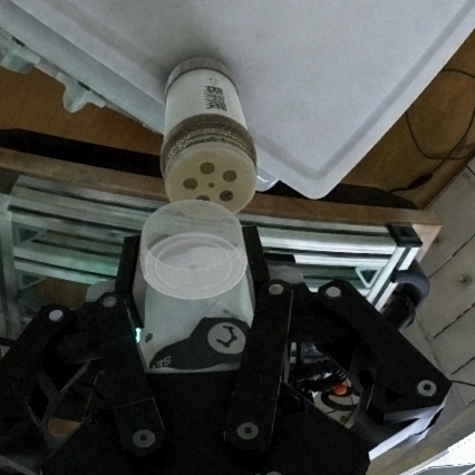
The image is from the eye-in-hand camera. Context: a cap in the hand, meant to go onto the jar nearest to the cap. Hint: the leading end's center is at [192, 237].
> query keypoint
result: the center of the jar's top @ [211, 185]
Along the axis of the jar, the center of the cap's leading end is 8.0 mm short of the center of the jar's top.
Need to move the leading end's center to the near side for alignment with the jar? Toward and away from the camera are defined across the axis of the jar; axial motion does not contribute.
yes
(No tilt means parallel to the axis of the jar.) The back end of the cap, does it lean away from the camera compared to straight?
Yes
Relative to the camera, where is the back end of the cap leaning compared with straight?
Away from the camera
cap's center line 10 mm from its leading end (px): [193, 254]
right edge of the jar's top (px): [258, 181]
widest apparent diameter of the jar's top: 93 px
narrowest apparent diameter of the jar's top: 75 px
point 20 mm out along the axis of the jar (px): [215, 215]
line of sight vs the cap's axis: 45°
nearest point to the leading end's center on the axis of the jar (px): [212, 197]
